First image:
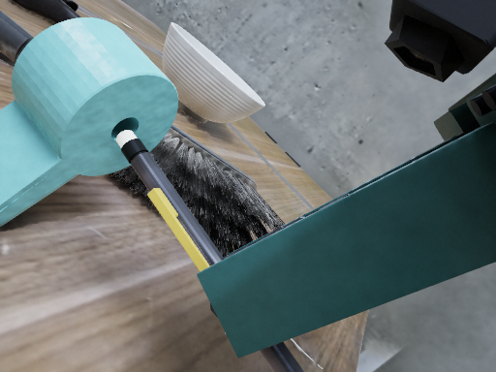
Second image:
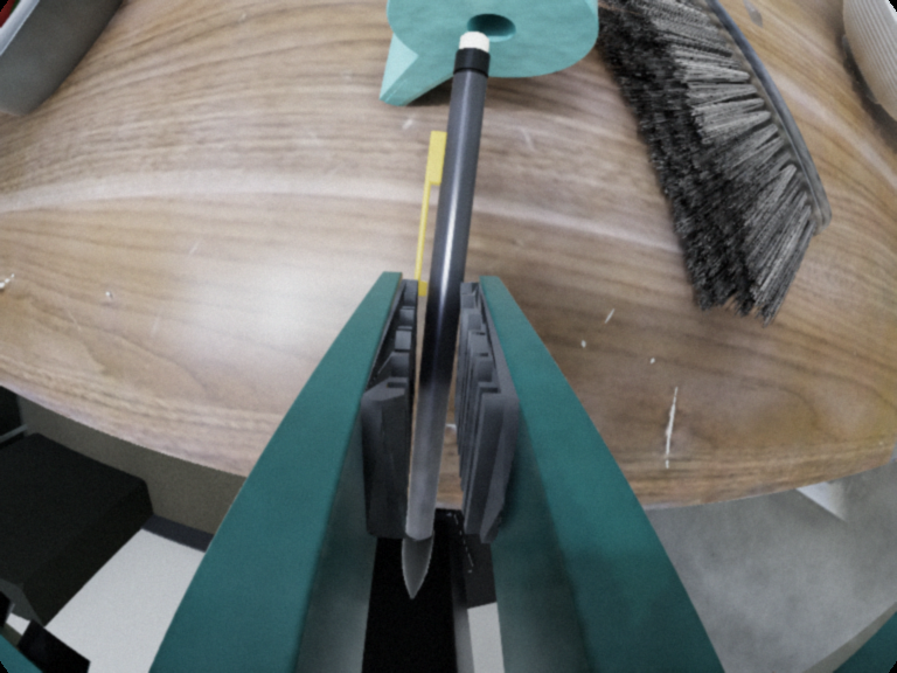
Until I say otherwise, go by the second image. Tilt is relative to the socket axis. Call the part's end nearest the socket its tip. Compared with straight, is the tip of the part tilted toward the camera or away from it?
The tip is tilted 6° toward the camera.

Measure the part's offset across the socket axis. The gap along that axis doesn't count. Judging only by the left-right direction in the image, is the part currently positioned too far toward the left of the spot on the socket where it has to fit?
Yes

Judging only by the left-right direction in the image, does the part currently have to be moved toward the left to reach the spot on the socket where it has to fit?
No
